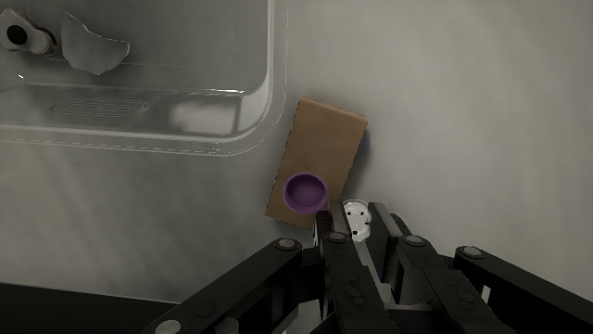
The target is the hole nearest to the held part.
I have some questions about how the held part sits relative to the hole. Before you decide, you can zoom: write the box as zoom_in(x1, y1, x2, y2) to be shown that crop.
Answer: zoom_in(220, 40, 470, 290)
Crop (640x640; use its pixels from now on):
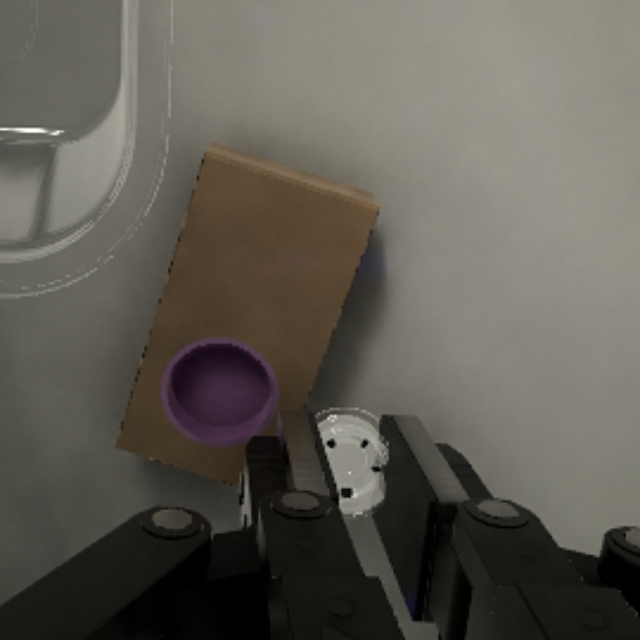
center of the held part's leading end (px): (343, 452)
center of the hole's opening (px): (219, 393)
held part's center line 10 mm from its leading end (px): (348, 469)
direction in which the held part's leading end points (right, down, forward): [0.09, -0.19, 0.98]
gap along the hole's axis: 1.8 mm
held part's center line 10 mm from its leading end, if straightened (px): (347, 475)
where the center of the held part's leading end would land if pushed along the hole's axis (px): (343, 447)

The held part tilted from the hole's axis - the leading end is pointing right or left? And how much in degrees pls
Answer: 0°

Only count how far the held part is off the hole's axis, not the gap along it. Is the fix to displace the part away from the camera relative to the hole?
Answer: No

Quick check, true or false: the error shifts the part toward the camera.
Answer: False

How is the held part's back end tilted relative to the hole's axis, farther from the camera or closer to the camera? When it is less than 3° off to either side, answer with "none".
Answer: closer

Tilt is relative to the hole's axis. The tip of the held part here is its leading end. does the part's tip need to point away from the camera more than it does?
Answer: no
